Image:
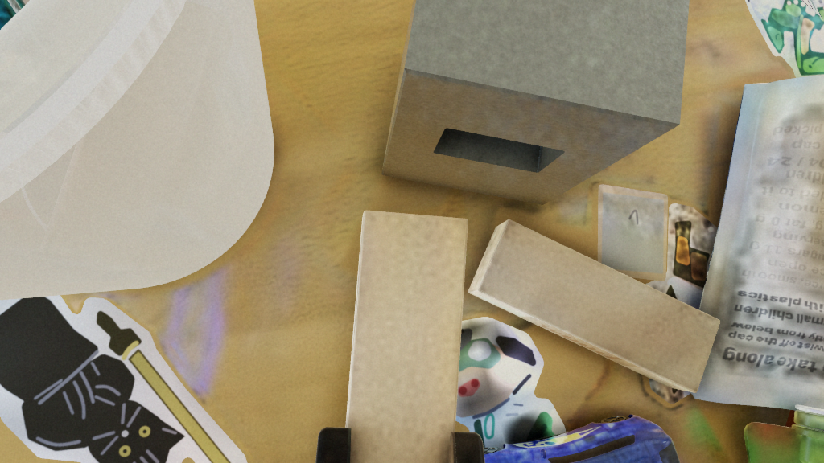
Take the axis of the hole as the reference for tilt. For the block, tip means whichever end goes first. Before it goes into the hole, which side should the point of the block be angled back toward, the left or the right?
It should be angled back toward the right.

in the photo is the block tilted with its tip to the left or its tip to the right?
left

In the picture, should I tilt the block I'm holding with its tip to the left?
No

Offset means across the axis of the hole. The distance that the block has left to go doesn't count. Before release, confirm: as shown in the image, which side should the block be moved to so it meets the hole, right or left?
Right

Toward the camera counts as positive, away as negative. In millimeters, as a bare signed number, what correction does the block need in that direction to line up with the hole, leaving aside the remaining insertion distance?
-6.1

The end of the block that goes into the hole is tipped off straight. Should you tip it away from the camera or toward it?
away

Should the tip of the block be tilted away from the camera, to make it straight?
Yes

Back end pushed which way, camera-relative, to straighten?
Toward the camera.
